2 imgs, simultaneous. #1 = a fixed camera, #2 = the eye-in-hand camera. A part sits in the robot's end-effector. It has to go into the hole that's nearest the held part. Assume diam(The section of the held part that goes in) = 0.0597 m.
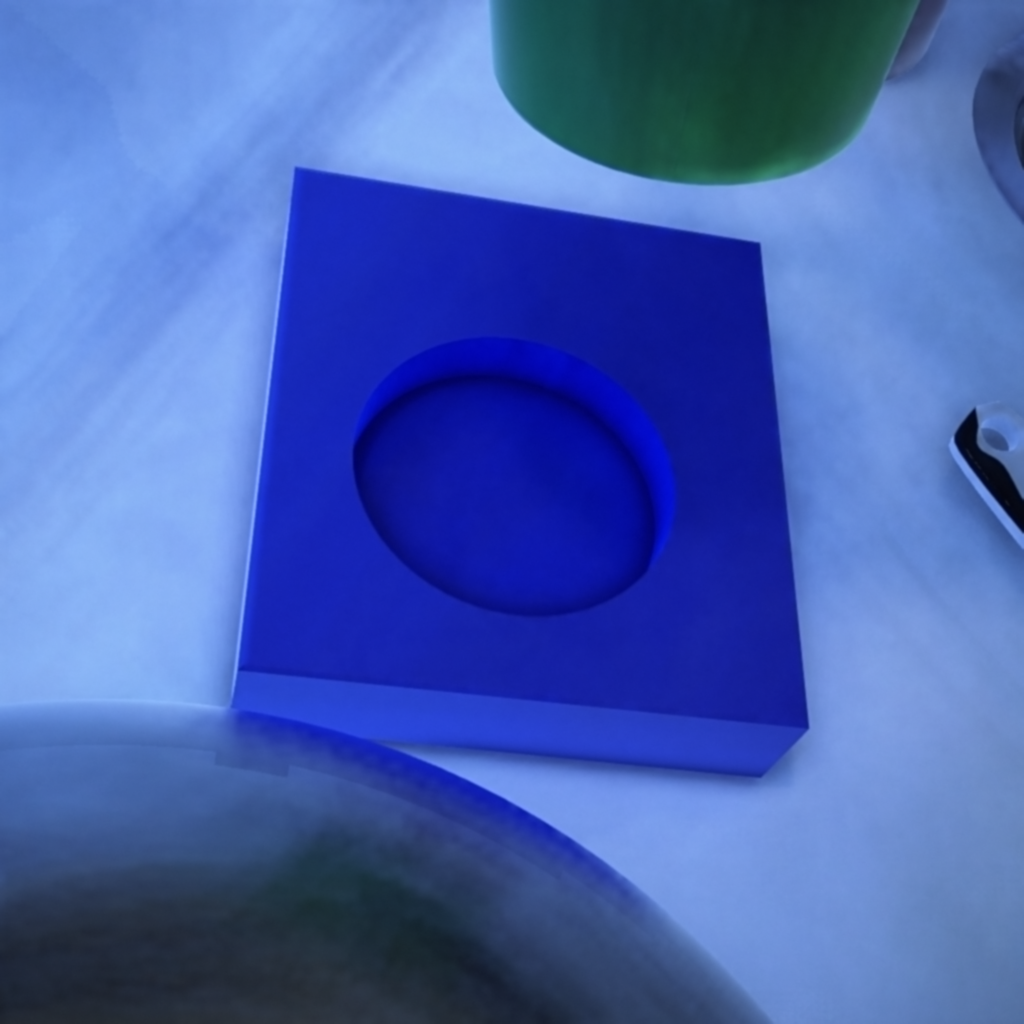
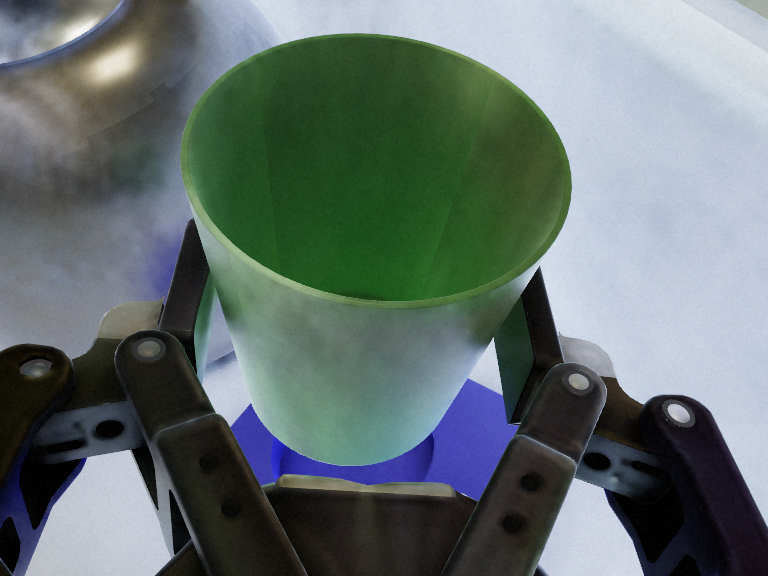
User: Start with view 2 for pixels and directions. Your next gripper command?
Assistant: Swing the part's back end 14 degrees left and 5 degrees away from the camera, pivoting on its leading end. Move the part 6.9 mm left and 21.8 mm away from the camera. Then push it straight in.
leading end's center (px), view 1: (678, 85)
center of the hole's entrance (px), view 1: (517, 469)
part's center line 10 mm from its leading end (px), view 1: (689, 24)
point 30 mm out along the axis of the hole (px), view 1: (556, 375)
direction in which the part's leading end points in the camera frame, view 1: [-0.08, 0.69, 0.72]
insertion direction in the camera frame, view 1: [-0.22, 0.51, 0.83]
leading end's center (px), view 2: (349, 374)
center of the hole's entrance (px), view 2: (351, 446)
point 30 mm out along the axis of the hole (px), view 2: (336, 405)
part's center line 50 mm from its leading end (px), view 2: (365, 260)
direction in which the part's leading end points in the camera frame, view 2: [-0.11, 0.61, 0.78]
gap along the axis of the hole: 77.1 mm
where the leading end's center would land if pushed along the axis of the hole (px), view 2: (388, 490)
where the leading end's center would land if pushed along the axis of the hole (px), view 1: (554, 380)
